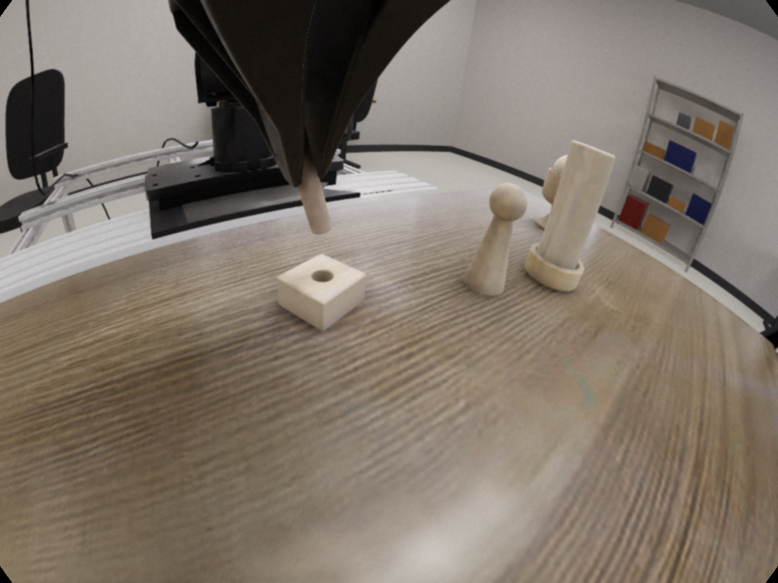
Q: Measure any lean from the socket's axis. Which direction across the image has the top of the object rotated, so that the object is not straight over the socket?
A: Left
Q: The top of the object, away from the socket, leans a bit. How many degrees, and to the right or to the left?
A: 16° to the left
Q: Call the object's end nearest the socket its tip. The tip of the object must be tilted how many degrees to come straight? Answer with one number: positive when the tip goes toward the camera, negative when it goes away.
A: +6°
